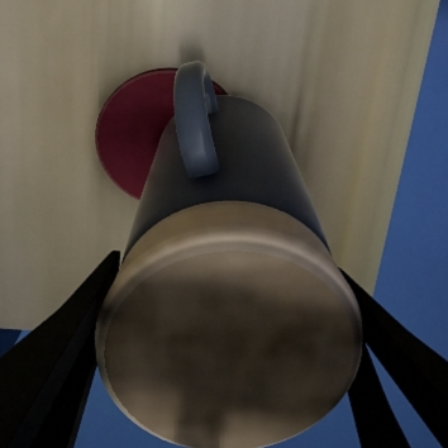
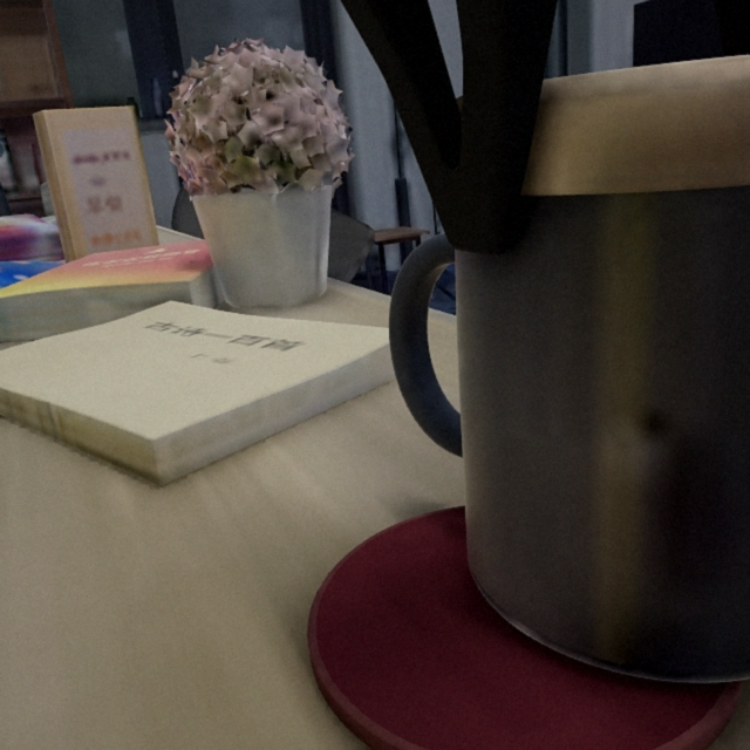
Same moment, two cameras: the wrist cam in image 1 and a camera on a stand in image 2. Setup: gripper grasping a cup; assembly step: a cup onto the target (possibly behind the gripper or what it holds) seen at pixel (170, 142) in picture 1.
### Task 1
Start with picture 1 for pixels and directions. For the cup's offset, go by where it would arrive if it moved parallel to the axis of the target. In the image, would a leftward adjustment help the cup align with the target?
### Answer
Yes

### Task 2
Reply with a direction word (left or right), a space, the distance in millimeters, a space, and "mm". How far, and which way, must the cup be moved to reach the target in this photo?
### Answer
left 32.7 mm

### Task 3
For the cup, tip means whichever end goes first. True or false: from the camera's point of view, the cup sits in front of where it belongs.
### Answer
False
